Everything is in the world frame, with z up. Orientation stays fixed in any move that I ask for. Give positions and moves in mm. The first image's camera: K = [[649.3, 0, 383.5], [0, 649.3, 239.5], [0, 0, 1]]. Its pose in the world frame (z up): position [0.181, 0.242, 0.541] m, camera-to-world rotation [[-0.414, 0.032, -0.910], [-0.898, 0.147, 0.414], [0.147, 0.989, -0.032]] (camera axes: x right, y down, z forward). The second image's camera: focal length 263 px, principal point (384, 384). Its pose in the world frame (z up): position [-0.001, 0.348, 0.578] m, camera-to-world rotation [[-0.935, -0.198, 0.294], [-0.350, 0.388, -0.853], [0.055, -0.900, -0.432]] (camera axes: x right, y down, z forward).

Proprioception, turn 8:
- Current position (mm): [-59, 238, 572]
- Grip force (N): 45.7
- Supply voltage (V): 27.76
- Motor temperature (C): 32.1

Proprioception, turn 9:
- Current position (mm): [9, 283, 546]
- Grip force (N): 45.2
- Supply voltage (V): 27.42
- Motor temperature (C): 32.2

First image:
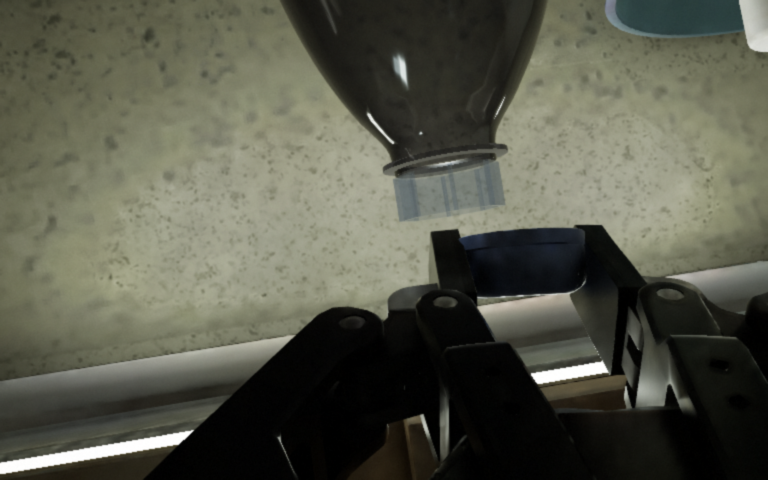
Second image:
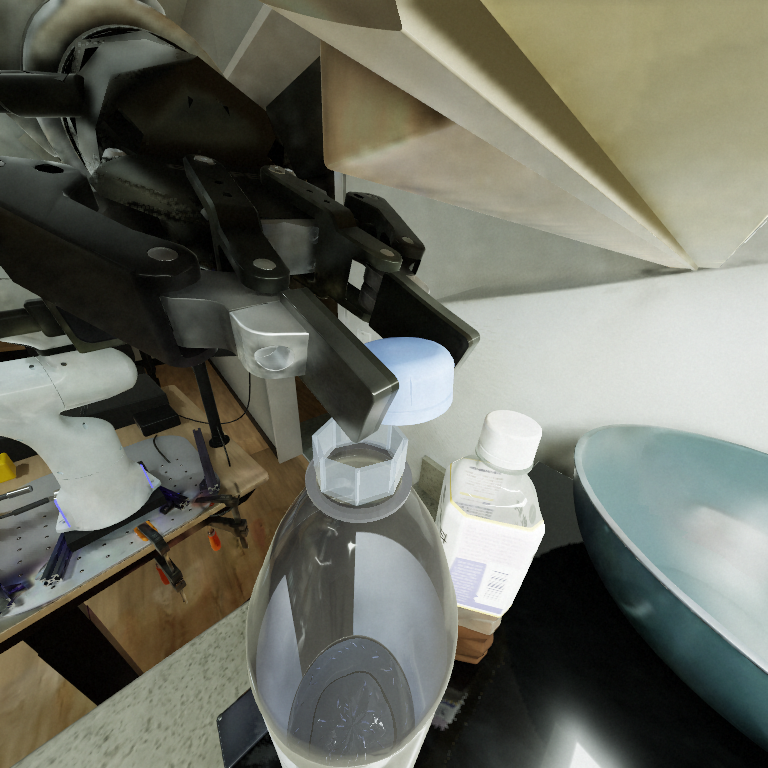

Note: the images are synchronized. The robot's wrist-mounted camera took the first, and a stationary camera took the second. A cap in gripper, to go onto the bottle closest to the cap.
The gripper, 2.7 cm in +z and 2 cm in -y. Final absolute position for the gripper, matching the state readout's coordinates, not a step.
[9, 263, 573]
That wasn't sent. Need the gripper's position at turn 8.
[-59, 238, 572]
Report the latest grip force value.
45.2 N
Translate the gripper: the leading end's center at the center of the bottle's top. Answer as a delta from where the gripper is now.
[6, 14, -8]
